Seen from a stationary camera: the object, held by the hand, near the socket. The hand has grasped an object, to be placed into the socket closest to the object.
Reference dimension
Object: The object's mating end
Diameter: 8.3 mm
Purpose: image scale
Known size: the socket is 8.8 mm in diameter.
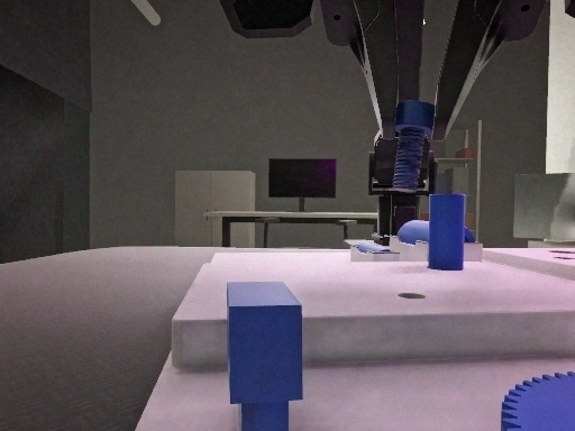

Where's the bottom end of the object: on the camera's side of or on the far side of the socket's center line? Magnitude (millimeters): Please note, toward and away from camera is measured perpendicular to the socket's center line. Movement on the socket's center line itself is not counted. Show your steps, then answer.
Lower end at (404, 190), socket at (411, 295)
Gap along the axis ≈ 35.2 mm
Pushed straight in, it lands at (402, 296)
Its miss has a component of 1.0 px towards the camera
Scale that way ≈ 0.62 px/mm
Offset = 1.0 / 0.62 = 1.6 mm
Answer: camera's side, 1.6 mm
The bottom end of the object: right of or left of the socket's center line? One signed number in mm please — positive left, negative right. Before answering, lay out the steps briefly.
Lower end at (404, 190), socket at (411, 295)
Gap along the axis ≈ 35.2 mm
Pushed straight in, it lands at (402, 296)
Its miss has a component of 9.2 px left
Scale that way ≈ 3.13 px/mm
Offset = 9.2 / 3.13 = 2.9 mm
Answer: 2.9
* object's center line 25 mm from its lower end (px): (415, 116)
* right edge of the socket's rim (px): (426, 296)
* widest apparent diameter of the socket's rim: 28 px
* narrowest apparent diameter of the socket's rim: 5 px
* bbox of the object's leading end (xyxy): [391, 187, 417, 192]
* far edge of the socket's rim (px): (411, 292)
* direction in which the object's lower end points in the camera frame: [-0.16, 0.99, -0.04]
